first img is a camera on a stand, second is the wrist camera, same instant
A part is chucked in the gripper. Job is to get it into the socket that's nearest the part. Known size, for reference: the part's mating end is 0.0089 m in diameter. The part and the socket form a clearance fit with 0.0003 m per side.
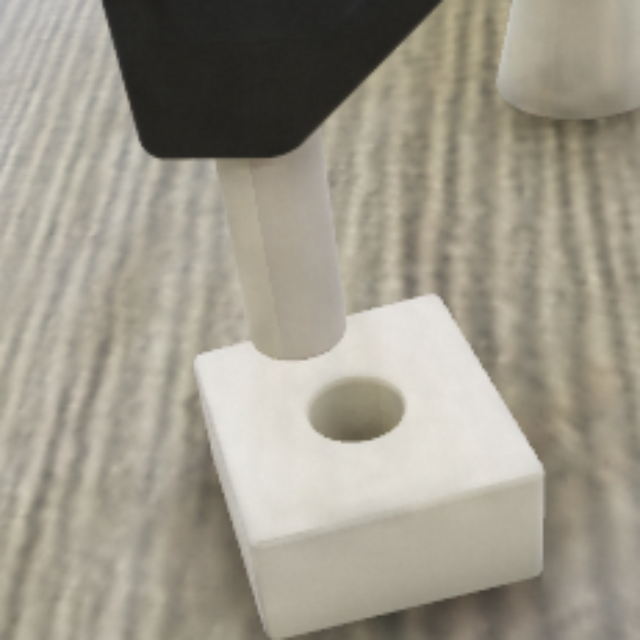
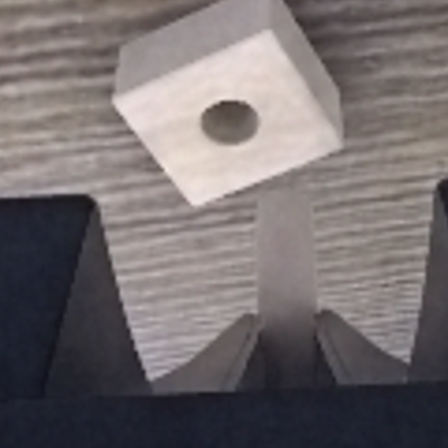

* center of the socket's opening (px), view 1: (355, 406)
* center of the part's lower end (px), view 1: (298, 334)
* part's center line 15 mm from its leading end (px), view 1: (277, 193)
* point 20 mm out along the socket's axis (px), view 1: (338, 247)
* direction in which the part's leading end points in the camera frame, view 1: [0.23, 0.74, 0.63]
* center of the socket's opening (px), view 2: (230, 124)
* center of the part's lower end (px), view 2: (284, 205)
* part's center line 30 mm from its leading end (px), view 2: (287, 374)
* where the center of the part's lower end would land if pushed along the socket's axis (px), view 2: (280, 133)
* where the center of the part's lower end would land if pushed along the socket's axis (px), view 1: (316, 462)

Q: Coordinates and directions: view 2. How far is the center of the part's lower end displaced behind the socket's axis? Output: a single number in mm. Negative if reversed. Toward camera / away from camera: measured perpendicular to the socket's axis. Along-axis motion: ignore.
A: +2

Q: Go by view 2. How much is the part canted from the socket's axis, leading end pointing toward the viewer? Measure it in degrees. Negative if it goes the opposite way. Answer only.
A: +1

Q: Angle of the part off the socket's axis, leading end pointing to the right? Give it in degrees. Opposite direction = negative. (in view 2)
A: +1

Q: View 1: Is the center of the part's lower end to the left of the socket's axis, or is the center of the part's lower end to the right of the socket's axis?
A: left
